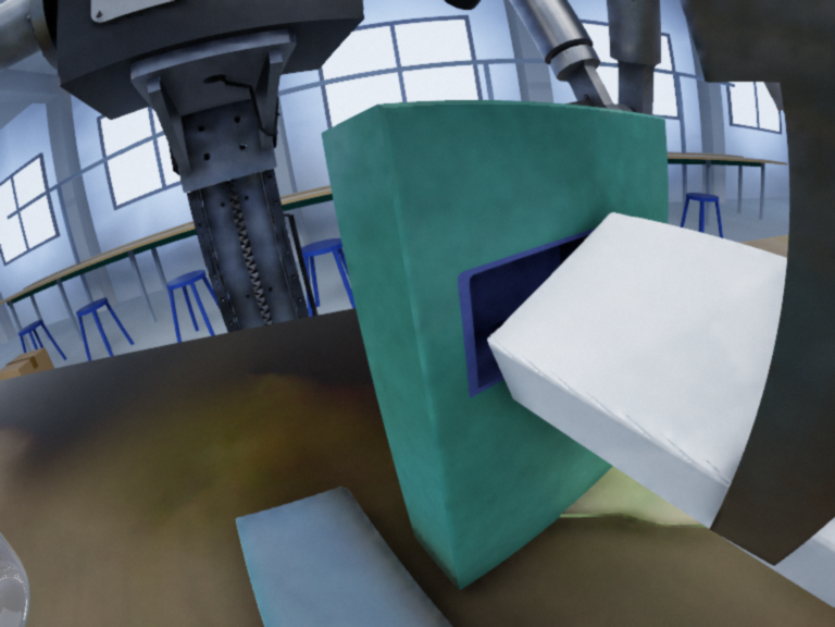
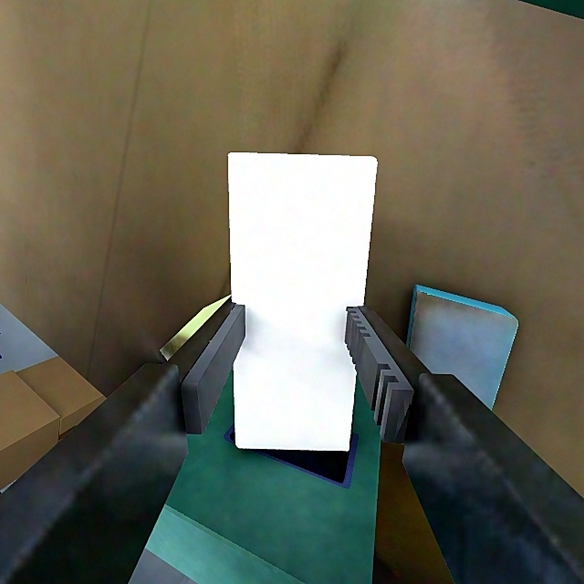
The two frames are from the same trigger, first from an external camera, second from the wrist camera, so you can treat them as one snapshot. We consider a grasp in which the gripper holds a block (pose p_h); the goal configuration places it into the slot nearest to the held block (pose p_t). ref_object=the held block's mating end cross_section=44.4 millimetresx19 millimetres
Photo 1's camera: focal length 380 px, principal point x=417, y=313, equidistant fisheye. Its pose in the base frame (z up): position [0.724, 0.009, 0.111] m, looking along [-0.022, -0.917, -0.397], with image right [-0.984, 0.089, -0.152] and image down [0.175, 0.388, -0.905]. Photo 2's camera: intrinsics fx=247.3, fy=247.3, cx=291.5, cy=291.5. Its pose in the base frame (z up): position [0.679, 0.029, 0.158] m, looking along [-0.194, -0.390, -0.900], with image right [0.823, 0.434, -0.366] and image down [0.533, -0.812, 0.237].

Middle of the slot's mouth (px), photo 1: x=559, y=297
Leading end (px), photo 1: x=565, y=298
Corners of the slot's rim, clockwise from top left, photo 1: x=468, y=276, x=615, y=226, x=612, y=310, x=478, y=388
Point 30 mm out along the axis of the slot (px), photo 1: x=684, y=339
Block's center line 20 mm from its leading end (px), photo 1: x=647, y=330
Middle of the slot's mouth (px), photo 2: x=291, y=436
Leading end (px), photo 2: x=292, y=433
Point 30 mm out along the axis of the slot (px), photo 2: x=293, y=374
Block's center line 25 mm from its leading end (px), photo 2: x=293, y=379
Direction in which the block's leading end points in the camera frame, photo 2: [-0.02, 0.98, 0.20]
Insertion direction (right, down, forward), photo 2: [-0.03, 0.96, 0.26]
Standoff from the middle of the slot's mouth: 2.2 mm
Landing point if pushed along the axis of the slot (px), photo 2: x=292, y=437
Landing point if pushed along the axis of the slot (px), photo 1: x=557, y=296
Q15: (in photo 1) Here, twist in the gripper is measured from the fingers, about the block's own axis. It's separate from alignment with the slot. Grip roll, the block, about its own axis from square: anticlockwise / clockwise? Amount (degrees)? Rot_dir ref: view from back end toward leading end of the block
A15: 1° anticlockwise
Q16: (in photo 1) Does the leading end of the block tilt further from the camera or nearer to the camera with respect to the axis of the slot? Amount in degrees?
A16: 3° nearer
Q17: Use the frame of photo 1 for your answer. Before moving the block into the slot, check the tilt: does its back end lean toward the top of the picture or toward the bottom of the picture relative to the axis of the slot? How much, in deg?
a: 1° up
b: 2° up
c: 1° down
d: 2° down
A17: d
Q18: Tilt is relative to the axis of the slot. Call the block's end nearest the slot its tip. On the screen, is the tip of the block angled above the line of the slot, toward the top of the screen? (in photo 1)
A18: Yes
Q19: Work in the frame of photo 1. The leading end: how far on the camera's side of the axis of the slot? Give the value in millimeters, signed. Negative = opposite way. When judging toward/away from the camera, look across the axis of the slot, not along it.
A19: +0.6
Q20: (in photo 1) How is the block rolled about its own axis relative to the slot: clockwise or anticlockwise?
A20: Anticlockwise
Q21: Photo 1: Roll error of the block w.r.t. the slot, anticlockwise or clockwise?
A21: Anticlockwise
